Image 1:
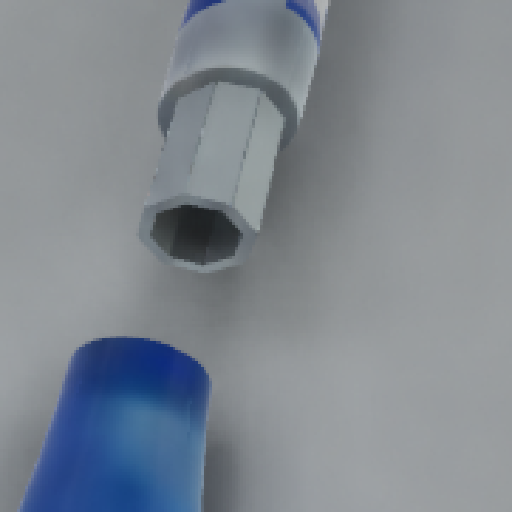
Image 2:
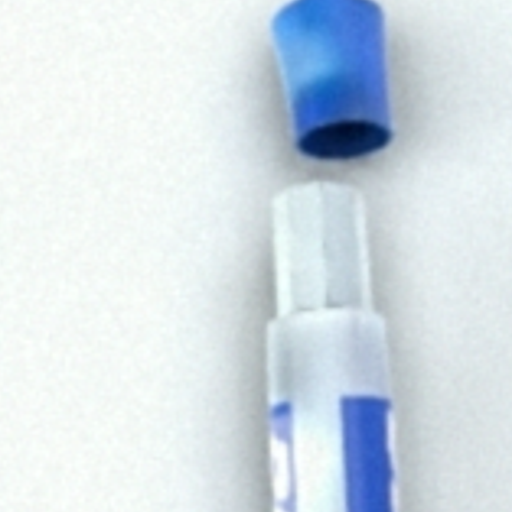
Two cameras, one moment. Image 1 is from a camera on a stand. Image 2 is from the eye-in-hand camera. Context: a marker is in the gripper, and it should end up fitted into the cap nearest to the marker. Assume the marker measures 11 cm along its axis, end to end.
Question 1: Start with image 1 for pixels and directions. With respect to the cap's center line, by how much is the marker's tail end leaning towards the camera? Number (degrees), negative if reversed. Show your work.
Leading end at x=195, y=235
30 mm back along its center line: x=242, y=59
If it were straight, that would be at x=228, y=59
The difference has a component of 1.5 px closer to the camera
At about 6.51 px/mm, that's 1.5 / 6.51 = 0.2 mm
Its tail end leans asin(0.2 / 30) = 0° that way
Answer: 0
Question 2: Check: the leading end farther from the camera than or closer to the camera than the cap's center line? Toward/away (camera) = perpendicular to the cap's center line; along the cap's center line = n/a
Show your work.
Image 1: leading end at x=195, y=235, cap at x=138, y=378
Image 2: leading end at x=318, y=198, cap at x=344, y=140
Let g be the gap along the axis, d the offset away from image 1's camera, and s the offset to the right in image 1
s ≈ 3.0 mm
In image 1 it looks 16.9 mm out along the axis: 0.84 g - 0.55 d + 0.01 s = 16.9
In image 2 it looks 8.0 mm out along the axis: 0.9 g + 0.42 d + 0.08 s = 8.0
Solving: g = 13.4 mm, d = -10.2 mm
Answer: Closer
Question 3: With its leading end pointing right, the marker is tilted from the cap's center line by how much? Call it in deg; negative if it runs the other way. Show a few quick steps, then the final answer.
Leading end at x=195, y=235
30 mm back along its center line: x=242, y=59
If it were straight, that would be at x=228, y=59
The difference has a component of 13.8 px right
At about 8.47 px/mm, that's 13.8 / 8.47 = 1.6 mm
Its tail end leans asin(1.6 / 30) = 3° that way, so its leading end points left
Answer: -3
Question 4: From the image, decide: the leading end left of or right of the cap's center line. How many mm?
Right, 3.0 mm
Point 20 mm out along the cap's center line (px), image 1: x=165, y=246
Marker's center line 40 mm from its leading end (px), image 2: x=334, y=472
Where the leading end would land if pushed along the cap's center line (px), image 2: x=308, y=118
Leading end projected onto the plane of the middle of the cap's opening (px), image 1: x=176, y=331
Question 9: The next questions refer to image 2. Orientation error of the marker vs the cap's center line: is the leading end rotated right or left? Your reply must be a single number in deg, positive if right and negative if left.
3
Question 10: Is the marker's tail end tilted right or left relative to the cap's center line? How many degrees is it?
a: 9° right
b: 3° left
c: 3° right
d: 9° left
b
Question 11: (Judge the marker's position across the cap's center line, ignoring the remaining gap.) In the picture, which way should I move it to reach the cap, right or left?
right
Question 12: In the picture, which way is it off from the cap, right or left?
left
